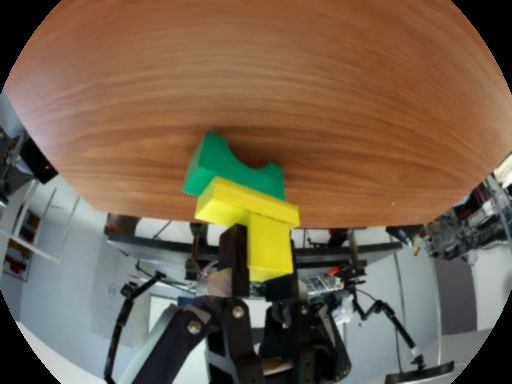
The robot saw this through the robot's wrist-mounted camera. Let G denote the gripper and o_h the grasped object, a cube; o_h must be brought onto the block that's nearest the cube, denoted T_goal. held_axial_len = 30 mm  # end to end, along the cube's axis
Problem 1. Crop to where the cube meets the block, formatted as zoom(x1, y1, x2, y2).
zoom(140, 130, 360, 350)
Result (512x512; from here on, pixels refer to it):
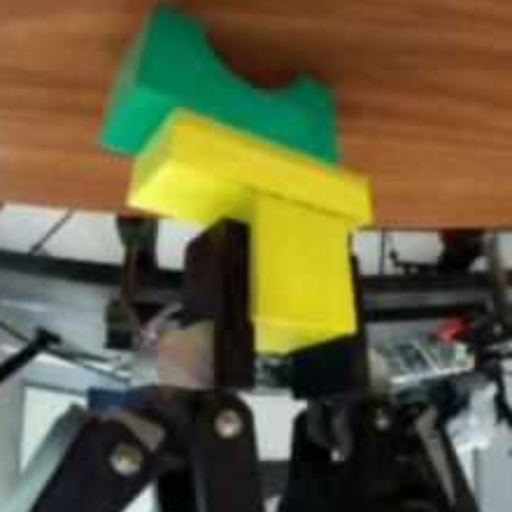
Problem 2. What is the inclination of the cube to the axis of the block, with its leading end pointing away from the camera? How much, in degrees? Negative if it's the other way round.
5
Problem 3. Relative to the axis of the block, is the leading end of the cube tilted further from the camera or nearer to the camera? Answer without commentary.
further
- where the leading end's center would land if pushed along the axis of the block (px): (270, 221)
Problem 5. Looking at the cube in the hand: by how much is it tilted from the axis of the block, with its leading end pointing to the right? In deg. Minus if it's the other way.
-2
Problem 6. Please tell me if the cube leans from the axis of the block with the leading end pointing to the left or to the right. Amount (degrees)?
left, 2 degrees
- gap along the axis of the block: 0.19 cm
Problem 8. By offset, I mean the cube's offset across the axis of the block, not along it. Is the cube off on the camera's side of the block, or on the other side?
the other side
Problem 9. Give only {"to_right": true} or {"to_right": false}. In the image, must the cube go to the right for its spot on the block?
{"to_right": false}
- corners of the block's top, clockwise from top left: (167, 158), (374, 223), (308, 252), (125, 205)
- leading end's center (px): (269, 228)
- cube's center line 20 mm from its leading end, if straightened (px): (269, 301)
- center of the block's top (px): (252, 216)
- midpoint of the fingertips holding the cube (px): (273, 249)
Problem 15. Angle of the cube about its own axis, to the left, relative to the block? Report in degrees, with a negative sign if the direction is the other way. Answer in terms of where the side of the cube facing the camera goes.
-1
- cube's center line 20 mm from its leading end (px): (272, 300)
